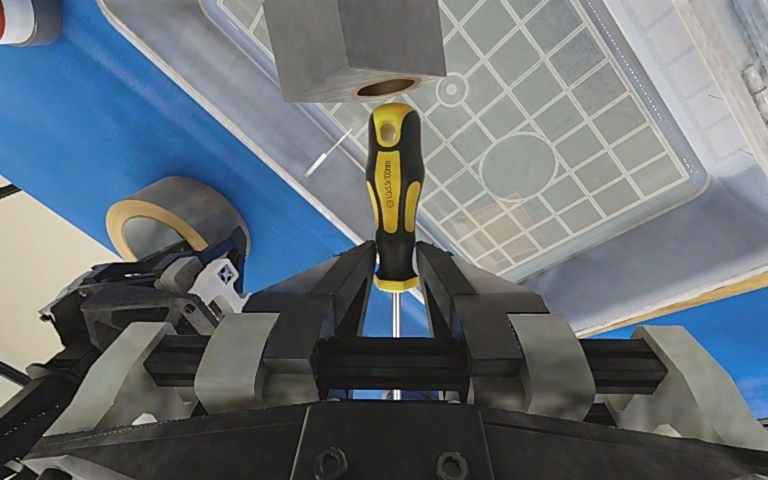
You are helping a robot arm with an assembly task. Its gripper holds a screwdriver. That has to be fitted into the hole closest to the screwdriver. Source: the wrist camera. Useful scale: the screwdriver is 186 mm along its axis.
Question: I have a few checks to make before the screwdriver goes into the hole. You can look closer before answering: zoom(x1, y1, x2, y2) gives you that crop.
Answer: zoom(240, 40, 500, 300)
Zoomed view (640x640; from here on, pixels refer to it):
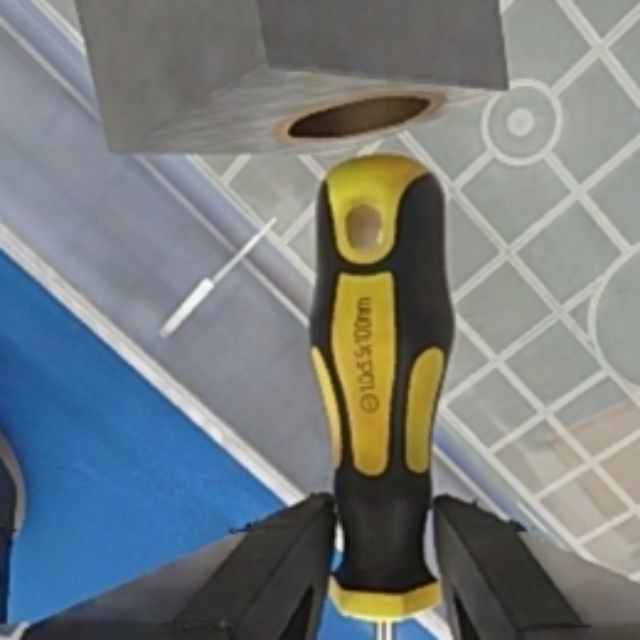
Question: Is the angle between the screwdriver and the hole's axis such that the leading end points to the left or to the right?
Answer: Right
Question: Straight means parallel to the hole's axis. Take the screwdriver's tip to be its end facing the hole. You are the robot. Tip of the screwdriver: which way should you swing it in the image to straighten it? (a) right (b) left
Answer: b
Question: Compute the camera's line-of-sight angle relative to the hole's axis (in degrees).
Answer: 78°
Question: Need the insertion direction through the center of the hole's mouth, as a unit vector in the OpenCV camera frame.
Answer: [-0.17, -0.96, -0.22]
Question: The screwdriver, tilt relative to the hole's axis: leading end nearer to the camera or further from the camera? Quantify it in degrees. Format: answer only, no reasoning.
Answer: Further, 1°
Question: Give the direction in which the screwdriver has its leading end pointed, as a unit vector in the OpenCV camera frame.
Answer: [-0.01, -0.98, -0.21]
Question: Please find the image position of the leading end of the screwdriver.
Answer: (380, 155)
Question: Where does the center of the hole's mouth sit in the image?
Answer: (358, 119)
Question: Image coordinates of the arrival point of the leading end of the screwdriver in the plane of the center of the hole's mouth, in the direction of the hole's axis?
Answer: (374, 115)
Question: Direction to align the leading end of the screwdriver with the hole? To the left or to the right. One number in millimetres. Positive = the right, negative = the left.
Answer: -3.0
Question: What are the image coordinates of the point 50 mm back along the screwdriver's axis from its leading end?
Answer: (381, 427)
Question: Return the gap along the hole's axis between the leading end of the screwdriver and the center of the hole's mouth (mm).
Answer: 6.9 mm
